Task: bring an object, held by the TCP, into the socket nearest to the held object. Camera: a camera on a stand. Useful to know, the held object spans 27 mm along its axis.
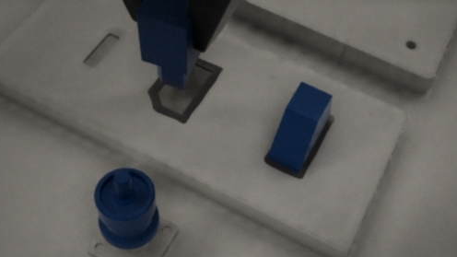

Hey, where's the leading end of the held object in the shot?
[180, 61]
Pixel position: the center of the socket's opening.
[182, 85]
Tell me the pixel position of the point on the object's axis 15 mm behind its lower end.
[179, 23]
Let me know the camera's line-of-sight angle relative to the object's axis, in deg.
37.9
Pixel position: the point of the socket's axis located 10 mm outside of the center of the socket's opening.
[182, 62]
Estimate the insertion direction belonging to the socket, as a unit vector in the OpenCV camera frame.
[-0.09, 0.51, 0.85]
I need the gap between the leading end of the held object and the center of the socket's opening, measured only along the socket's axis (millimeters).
13.3
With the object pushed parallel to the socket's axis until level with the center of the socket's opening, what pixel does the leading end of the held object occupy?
[180, 92]
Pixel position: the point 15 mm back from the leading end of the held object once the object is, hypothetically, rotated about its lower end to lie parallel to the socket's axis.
[180, 21]
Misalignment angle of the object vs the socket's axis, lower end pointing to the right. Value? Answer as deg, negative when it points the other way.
0.6
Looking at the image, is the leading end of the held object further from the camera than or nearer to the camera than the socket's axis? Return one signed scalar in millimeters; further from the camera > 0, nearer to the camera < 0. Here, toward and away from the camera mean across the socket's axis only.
-2.6
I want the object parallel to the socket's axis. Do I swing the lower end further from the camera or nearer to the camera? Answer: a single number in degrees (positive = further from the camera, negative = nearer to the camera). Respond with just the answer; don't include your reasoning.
-3.0
